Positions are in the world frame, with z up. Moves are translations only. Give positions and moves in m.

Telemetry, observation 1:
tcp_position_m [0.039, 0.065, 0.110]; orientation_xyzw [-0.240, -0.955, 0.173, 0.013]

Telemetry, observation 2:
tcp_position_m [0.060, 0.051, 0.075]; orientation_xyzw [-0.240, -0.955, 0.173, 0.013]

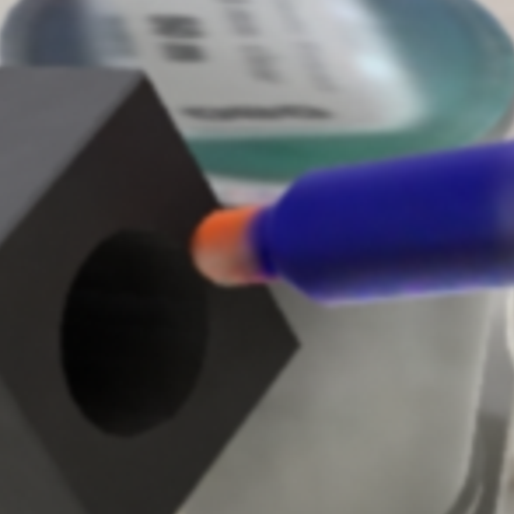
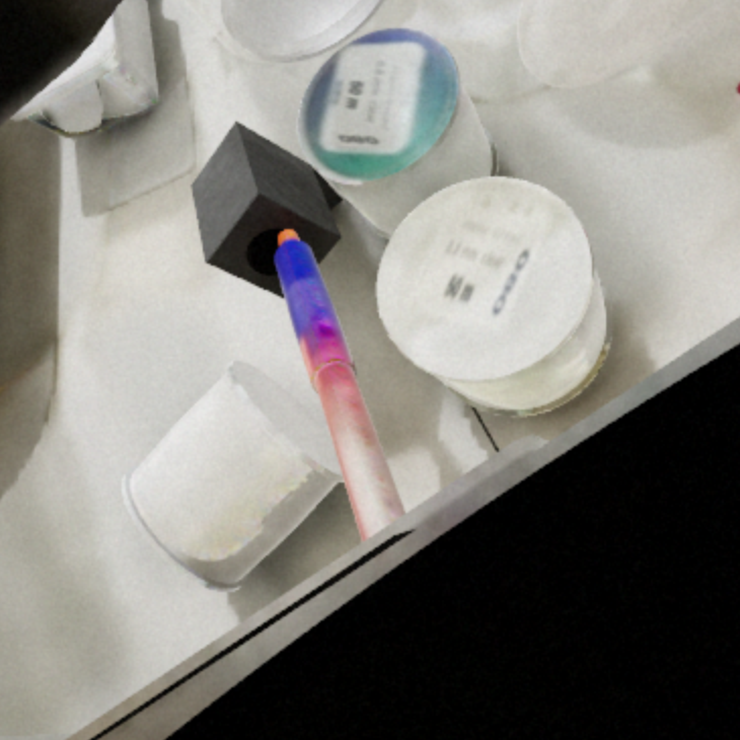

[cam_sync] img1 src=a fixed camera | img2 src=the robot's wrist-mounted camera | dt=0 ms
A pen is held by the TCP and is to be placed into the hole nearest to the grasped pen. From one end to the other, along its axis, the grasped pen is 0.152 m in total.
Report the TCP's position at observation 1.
[0.039, 0.065, 0.110]
